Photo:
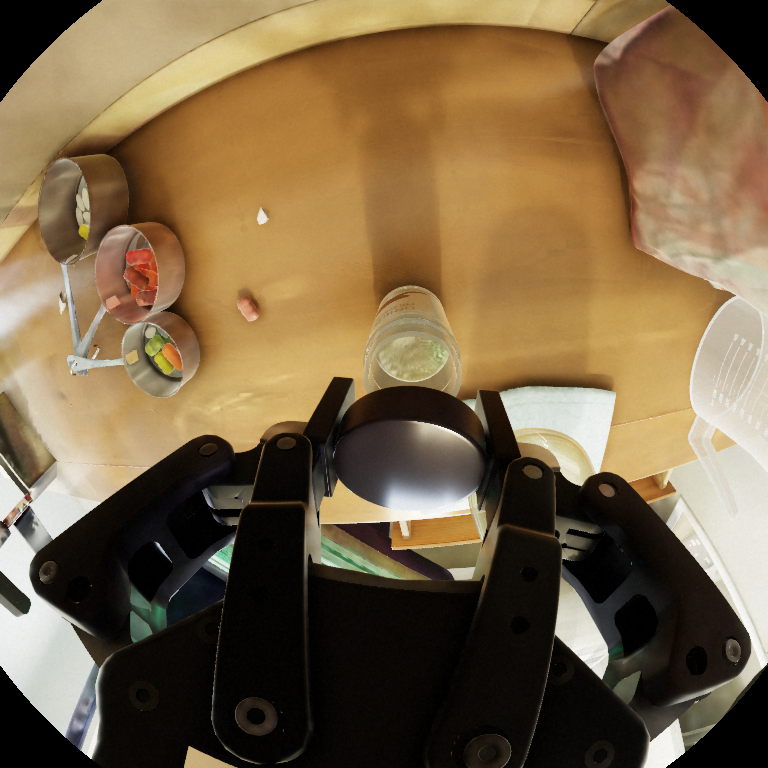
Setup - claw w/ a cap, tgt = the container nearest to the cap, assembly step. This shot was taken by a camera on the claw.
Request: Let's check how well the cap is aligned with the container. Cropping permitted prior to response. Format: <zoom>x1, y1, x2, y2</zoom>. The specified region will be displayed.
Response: <zoom>310, 280, 560, 530</zoom>
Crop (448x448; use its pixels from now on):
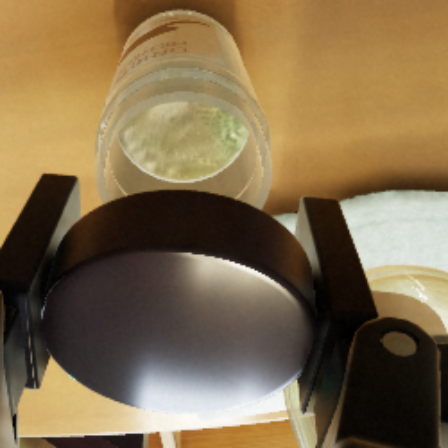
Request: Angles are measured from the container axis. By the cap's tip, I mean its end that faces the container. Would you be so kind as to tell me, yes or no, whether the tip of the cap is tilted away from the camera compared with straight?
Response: No
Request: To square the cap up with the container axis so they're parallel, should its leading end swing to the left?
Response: yes
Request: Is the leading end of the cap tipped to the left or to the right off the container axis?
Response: right
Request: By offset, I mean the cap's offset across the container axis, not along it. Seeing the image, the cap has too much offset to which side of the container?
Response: The left
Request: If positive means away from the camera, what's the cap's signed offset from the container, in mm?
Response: +4.2 mm
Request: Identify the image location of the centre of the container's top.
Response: (183, 176)
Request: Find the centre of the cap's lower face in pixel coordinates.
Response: (181, 289)
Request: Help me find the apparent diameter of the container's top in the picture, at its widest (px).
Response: 178
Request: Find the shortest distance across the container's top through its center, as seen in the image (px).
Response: 157
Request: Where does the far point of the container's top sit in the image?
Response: (184, 251)
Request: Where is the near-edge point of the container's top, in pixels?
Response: (182, 90)
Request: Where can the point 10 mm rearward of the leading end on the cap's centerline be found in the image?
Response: (177, 337)
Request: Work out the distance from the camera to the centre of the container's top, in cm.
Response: 12.7 cm
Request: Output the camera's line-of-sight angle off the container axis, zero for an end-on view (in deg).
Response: 26
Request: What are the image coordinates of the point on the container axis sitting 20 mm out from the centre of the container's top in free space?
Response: (184, 224)
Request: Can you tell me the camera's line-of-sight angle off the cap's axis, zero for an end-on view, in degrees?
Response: 49
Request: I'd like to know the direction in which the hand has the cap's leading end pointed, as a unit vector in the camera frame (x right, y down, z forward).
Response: [0.13, -0.62, 0.77]
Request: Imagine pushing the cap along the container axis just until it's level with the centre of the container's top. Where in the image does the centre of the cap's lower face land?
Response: (181, 194)
